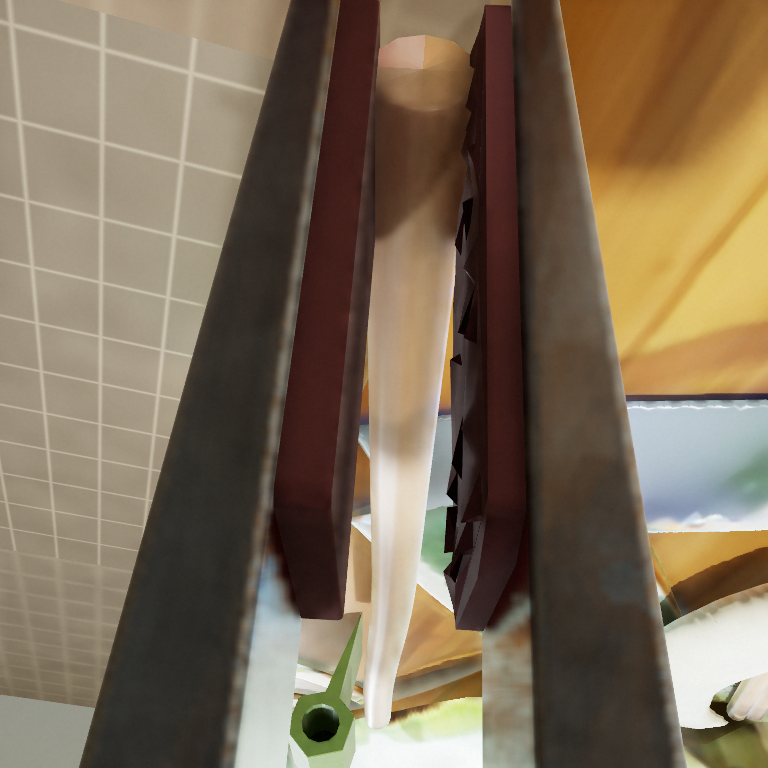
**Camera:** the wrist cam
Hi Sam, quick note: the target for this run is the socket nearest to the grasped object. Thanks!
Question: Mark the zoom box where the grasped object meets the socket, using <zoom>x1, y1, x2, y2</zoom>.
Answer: <zoom>300, 488, 580, 768</zoom>
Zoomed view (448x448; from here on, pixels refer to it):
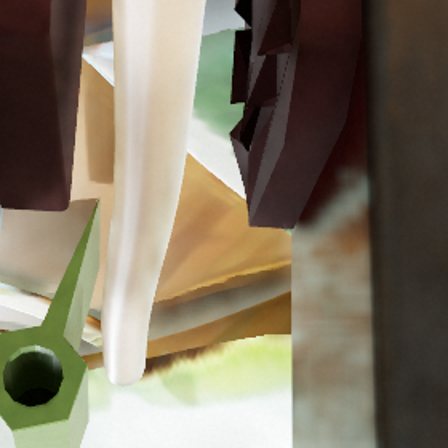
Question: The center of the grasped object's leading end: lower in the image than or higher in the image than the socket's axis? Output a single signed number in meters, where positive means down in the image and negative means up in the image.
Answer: 0.0040
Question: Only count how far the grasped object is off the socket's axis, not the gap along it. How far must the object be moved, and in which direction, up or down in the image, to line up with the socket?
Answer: 4.0 mm up
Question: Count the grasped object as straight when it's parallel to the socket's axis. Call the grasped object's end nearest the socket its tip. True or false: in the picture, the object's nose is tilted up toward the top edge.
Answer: True
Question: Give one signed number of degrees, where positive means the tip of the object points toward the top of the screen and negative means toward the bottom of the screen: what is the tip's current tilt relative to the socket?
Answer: 6
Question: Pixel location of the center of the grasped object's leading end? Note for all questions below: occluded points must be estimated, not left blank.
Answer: (124, 365)
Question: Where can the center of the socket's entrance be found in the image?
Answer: (32, 375)
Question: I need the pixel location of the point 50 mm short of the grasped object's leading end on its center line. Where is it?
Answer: (127, 316)
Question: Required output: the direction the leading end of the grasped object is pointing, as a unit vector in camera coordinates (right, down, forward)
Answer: [-0.02, 0.51, 0.86]
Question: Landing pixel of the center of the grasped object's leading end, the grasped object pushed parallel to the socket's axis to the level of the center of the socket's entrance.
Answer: (122, 393)
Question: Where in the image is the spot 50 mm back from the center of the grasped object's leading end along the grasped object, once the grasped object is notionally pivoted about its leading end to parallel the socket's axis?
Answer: (128, 289)
